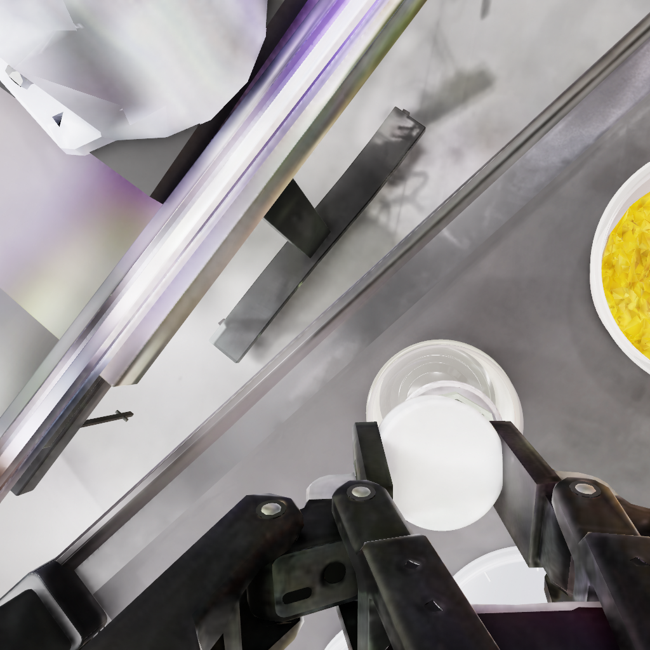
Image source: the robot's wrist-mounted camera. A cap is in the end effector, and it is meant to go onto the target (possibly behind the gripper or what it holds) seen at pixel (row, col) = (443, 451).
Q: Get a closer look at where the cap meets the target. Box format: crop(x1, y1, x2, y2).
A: crop(290, 350, 530, 590)
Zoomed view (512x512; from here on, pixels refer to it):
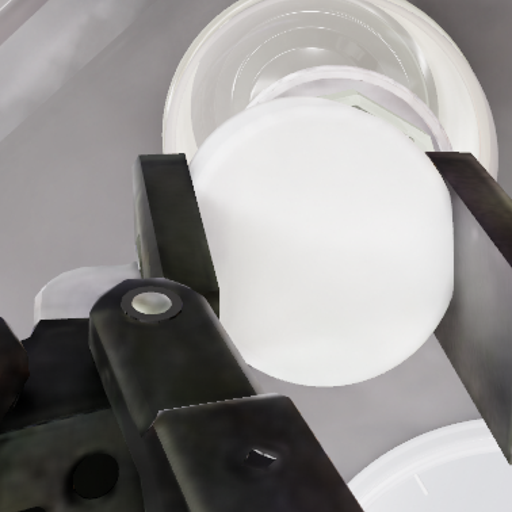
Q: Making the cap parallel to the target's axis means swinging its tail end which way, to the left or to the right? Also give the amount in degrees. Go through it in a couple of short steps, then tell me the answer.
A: Leading end at [303, 226]
10 mm back along its center line: [316, 238]
If it were straight, that would be at [305, 241]
The difference has a component of 11.6 px to the right
At about 8.15 px/mm, that's 11.6 / 8.15 = 1.4 mm
Its tail end leans asin(1.4 / 10) = 8° that way, so its leading end points to the left
Answer: 8 degrees left
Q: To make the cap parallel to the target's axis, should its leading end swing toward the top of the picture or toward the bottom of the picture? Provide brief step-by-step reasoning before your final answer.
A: Leading end at [303, 226]
10 mm back along its center line: [316, 238]
If it were straight, that would be at [305, 241]
The difference has a component of 2.8 px toward the top of the picture
At about 8.08 px/mm, that's 2.8 / 8.08 = 0.3 mm
Its tail end leans asin(0.3 / 10) = 2° that way, so its leading end points toward the bottom of the picture
Answer: up
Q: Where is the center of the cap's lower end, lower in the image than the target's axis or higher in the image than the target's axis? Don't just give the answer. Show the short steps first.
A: Leading end at [303, 226], target at [343, 199]
Gap along the axis ≈ 6.8 mm
Pushed straight on, it lands at [301, 217]
Its miss has a component of 18.9 px toward the bottom of the picture
Scale that way ≈ 7.28 px/mm
Offset = 18.9 / 7.28 = 2.6 mm
Answer: lower
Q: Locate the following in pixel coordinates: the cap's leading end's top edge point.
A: [301, 95]
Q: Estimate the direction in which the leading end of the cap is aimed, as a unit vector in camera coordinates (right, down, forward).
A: [0.01, 0.08, 1.00]
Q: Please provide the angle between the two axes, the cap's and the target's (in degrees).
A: 8
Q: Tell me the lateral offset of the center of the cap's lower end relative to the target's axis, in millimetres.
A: 6.3
